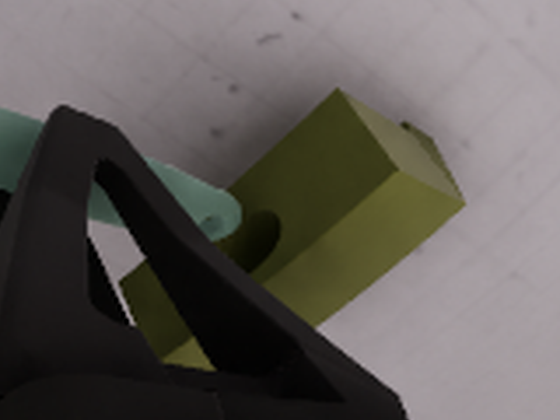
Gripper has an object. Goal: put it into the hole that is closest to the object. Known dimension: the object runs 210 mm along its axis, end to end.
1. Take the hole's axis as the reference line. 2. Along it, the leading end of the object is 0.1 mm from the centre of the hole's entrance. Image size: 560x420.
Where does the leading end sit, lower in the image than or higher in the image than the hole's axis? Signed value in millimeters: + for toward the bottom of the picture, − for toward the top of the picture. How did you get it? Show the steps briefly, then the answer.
Leading end at [235, 225], hole at [241, 249]
Gap along the axis ≈ 0.1 mm
Pushed straight in, it lands at [235, 225]
Its miss has a component of 21.9 px toward the top of the picture
Scale that way ≈ 4.4 px/mm
Offset = 21.9 / 4.4 = 5.0 mm
So: -5.0

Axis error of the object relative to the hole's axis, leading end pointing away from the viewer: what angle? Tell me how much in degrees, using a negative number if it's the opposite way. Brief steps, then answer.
Leading end at [235, 225]
10 mm back along its center line: [202, 215]
If it were straight, that would be at [208, 217]
The difference has a component of 7.2 px away from the viewer
At about 3.54 px/mm, that's 7.2 / 3.54 = 2.0 mm
Its tail end leans asin(2.0 / 10) = 12° that way, so its leading end points toward the viewer
So: -12

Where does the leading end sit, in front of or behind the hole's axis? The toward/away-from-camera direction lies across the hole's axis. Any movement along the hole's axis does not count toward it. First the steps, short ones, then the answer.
Leading end at [235, 225], hole at [241, 249]
Gap along the axis ≈ 0.1 mm
Pushed straight in, it lands at [235, 225]
Its miss has a component of 12.2 px away from the viewer
Scale that way ≈ 3.55 px/mm
Offset = 12.2 / 3.55 = 3.4 mm
So: behind

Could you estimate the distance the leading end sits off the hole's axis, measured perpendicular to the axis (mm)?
6.0 mm
